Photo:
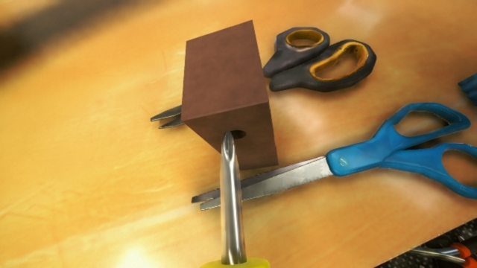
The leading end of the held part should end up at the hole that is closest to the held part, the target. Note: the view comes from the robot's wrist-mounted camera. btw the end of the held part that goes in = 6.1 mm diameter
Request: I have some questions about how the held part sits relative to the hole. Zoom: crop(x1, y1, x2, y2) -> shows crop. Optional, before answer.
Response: crop(130, 100, 290, 260)
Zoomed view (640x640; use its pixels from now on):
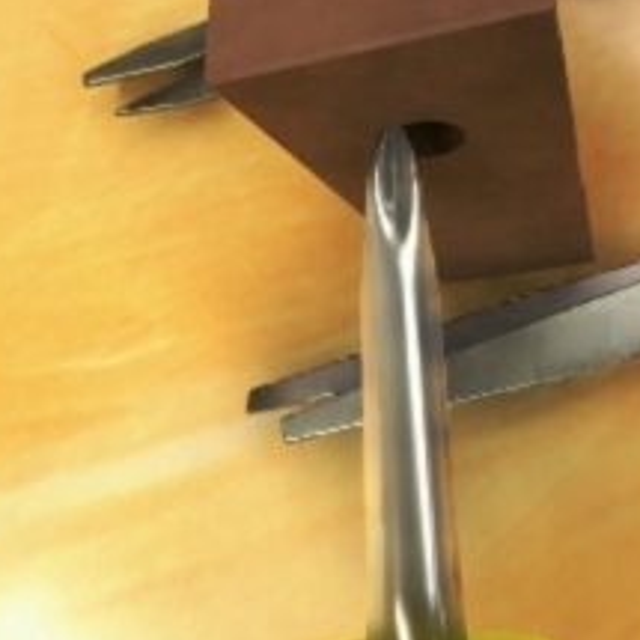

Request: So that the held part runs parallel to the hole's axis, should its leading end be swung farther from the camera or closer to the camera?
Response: closer

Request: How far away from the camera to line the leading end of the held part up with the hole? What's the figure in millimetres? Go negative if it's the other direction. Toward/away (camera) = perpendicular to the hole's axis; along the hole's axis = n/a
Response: +4

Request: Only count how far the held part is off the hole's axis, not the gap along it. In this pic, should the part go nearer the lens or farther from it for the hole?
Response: Farther

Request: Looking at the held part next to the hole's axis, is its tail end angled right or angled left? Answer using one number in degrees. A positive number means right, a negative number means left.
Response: -1
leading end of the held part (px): (392,134)
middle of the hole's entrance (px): (424,140)
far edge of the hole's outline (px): (425,157)
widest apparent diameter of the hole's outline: 83 px
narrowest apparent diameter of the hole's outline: 36 px
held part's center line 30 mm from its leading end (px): (409,525)
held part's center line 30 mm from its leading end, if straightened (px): (418,522)
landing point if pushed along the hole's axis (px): (391,124)
